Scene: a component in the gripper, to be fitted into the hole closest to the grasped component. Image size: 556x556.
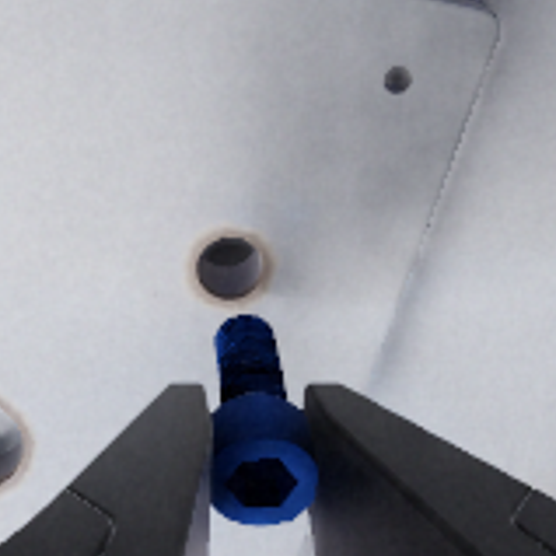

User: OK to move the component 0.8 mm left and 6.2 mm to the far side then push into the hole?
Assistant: Not yet. That move goes the wrong way. Swing the component's rear end 3° to the near side, pivoting on its leading end. Move the component 0.8 mm left and 6.2 mm to the near side. Then push it straight in.
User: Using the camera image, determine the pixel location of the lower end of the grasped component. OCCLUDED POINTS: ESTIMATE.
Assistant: [244, 337]
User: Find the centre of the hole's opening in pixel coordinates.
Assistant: [229, 269]
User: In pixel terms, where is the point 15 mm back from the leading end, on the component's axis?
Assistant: [252, 407]
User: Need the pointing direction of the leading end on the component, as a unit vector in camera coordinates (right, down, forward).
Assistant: [0.02, -0.50, 0.87]
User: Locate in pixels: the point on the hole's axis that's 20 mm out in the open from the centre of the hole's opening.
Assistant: [238, 344]
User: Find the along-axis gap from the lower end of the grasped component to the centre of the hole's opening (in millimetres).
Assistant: 8.1
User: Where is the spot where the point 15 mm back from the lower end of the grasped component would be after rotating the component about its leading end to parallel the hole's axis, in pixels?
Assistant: [252, 402]
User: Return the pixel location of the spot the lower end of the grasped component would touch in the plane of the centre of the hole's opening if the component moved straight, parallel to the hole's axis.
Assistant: [240, 308]
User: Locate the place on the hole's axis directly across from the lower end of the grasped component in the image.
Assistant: [232, 297]
